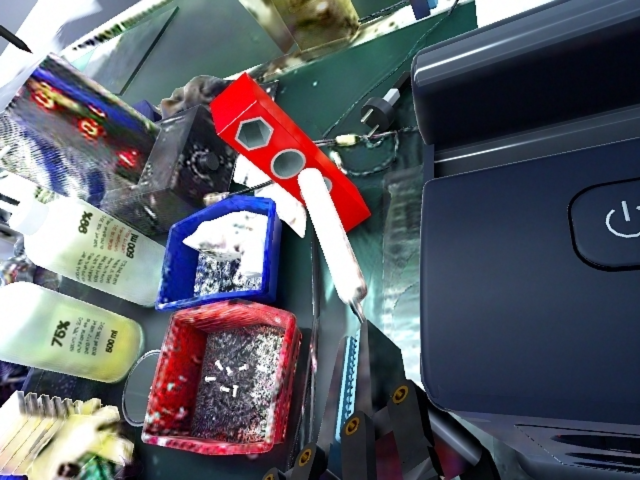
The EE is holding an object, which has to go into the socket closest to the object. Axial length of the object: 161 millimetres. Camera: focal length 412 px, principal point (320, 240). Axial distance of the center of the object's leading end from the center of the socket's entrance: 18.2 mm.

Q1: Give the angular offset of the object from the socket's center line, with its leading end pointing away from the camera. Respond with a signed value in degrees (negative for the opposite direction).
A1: 1
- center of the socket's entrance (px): (288, 164)
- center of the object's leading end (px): (308, 175)
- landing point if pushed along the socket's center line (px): (301, 159)
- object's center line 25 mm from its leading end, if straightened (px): (318, 198)
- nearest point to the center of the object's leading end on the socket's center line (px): (294, 180)
